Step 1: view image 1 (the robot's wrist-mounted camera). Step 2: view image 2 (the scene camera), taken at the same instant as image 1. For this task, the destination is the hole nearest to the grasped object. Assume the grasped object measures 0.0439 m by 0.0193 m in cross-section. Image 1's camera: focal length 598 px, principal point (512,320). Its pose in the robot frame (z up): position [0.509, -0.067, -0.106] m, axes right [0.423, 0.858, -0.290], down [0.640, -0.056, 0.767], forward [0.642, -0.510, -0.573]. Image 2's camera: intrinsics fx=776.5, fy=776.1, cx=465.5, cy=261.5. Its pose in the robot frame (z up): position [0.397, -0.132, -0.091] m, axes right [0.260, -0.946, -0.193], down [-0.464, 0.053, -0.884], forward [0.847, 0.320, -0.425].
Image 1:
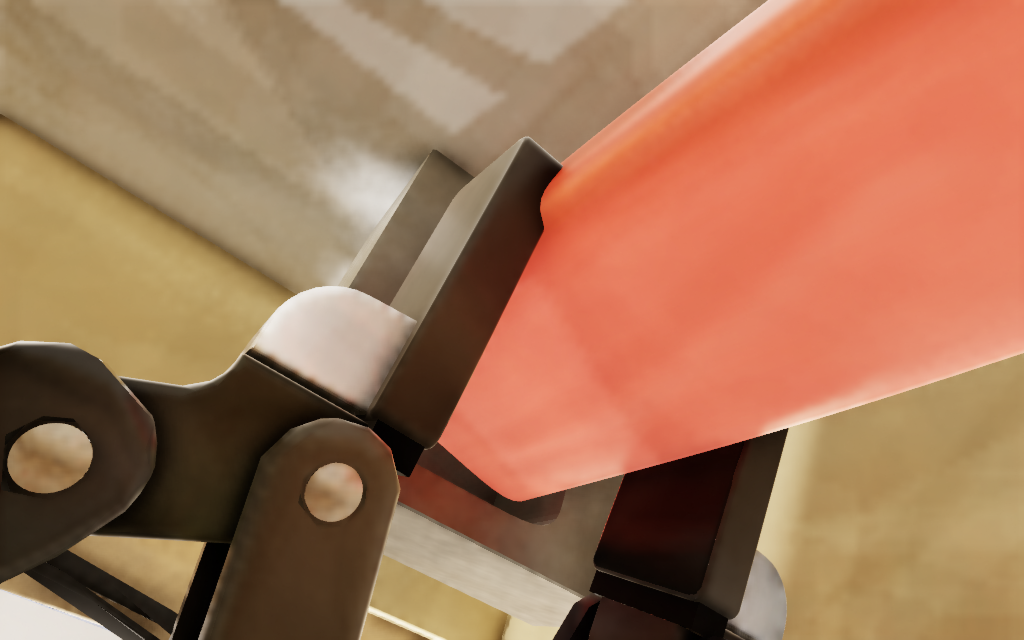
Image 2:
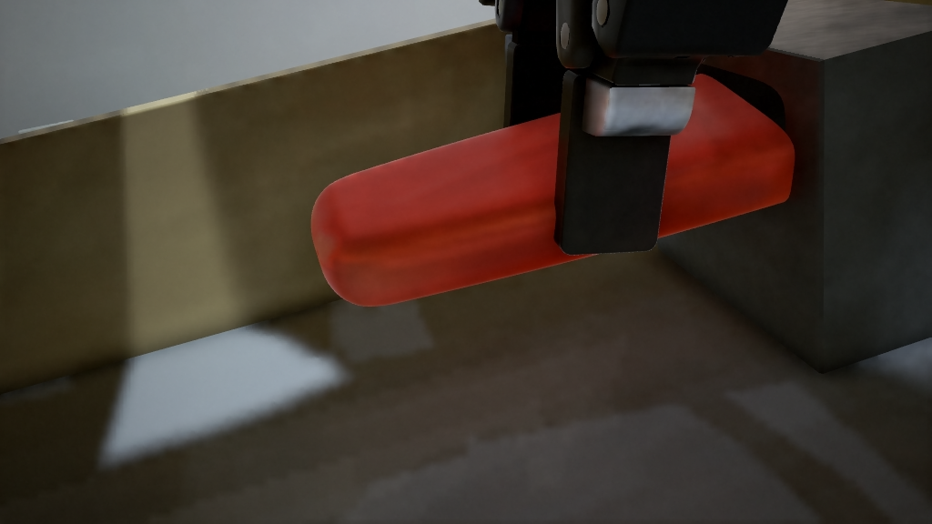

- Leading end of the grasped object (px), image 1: (461,404)
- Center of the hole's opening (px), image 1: (476,435)
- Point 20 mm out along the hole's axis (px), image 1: (534,409)
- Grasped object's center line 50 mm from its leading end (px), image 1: (640,307)
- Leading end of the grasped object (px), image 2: (740,133)
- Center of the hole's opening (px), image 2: (729,113)
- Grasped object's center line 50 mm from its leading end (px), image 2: (550,187)
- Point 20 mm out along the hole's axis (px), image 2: (655,133)
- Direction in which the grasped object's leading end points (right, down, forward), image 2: [0.95, -0.28, 0.14]
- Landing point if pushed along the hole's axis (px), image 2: (741,133)
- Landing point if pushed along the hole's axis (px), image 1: (461,404)
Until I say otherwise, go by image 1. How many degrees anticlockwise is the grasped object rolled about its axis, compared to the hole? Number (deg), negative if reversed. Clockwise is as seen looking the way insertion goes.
-12
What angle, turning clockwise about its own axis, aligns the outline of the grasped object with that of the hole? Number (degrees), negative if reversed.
-12
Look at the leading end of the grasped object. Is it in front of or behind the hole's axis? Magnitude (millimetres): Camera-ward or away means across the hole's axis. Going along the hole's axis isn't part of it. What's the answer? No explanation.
In front, 0.1 mm
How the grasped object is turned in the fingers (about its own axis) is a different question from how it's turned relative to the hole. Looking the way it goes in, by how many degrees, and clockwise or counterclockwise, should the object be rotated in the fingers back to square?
It should be rotated 12° counterclockwise back to square.
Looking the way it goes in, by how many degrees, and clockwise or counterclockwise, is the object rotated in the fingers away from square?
It's rotated 12° clockwise away from square.
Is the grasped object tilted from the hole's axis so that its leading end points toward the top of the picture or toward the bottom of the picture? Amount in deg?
0°
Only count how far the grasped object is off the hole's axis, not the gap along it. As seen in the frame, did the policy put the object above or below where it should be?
Above
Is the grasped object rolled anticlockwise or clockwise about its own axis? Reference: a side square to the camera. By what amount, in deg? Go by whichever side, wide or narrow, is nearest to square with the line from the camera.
Anticlockwise, 23°
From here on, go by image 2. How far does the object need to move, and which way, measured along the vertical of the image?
5.6 mm toward the top
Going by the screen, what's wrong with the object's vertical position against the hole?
It's low
